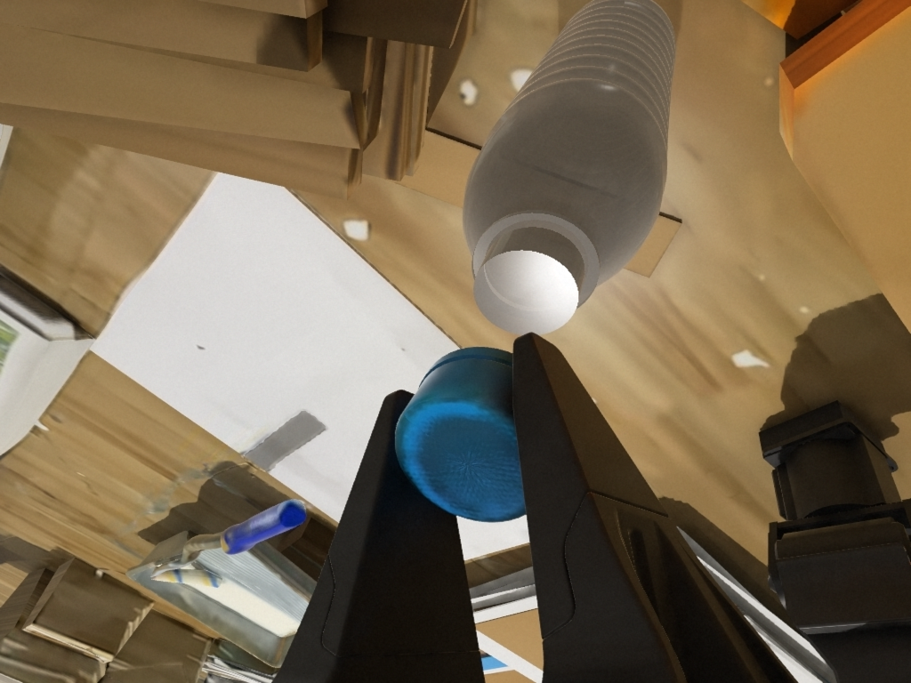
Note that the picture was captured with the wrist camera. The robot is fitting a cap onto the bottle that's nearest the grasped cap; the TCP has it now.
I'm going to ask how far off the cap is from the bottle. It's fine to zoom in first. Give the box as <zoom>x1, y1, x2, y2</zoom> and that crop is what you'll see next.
<zoom>370, 150, 750, 530</zoom>
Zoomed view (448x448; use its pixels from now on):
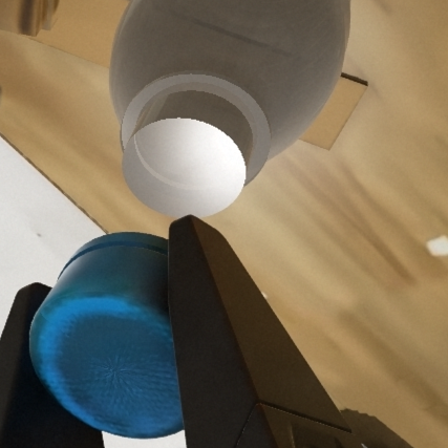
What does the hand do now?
Swing the cap's back end 7° right and 9° away from the camera, pivoting on its leading end. Move the cap 4 mm toward the camera. Then slide it straight on.
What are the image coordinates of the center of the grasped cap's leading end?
(144, 310)
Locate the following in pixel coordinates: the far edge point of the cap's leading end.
(126, 372)
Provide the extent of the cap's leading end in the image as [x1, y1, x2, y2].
[60, 231, 235, 379]
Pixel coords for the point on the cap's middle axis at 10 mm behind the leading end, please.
(127, 346)
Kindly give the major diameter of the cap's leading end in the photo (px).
183 px
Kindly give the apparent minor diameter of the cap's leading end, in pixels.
138 px
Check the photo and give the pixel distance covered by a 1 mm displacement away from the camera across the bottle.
3.8
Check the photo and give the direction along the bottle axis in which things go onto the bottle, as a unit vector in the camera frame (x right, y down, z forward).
[0.24, -0.65, 0.72]
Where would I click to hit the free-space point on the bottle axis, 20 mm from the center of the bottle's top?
(166, 233)
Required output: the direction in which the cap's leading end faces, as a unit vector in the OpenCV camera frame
[0.33, -0.49, 0.81]
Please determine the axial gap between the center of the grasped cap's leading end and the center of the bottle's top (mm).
36 mm
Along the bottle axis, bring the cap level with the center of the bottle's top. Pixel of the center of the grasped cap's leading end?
(176, 187)
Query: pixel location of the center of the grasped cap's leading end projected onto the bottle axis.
(150, 294)
